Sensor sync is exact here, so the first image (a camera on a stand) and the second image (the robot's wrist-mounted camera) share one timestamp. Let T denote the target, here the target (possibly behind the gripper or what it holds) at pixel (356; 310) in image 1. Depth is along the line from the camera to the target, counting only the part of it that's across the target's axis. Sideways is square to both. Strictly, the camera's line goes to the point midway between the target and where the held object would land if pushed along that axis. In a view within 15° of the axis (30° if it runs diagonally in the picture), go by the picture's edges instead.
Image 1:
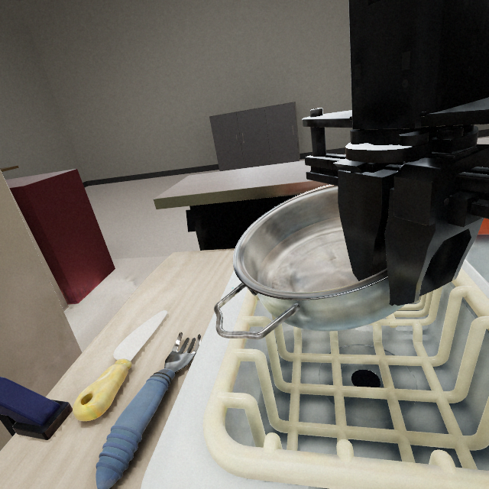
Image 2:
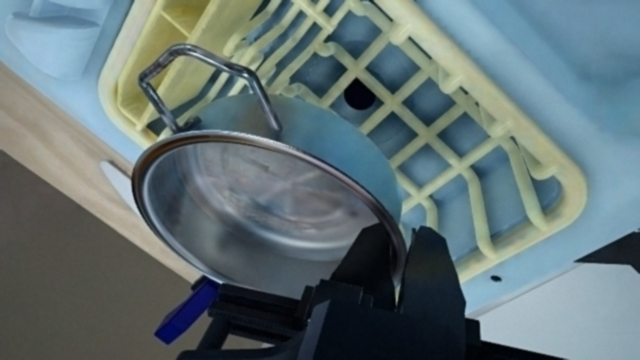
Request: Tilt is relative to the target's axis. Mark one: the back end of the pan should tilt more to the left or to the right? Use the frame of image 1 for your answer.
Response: right
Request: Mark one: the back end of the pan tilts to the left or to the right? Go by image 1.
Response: left
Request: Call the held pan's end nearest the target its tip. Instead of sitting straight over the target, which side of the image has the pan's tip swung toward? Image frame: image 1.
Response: Right
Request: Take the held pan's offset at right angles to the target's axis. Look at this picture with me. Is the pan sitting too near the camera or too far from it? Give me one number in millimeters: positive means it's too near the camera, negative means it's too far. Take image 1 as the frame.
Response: -11.6 mm
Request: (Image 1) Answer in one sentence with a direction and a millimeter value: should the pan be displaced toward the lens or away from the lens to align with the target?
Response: It should be displaced 11.6 mm toward the lens.
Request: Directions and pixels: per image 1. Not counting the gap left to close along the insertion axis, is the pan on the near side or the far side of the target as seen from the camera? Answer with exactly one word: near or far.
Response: far
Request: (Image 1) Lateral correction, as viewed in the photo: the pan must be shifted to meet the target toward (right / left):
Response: Right
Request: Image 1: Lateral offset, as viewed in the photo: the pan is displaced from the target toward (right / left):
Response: Left
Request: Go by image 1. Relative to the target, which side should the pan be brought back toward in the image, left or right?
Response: Right
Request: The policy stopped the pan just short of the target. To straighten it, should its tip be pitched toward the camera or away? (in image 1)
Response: Its tip should be pitched toward the camera.
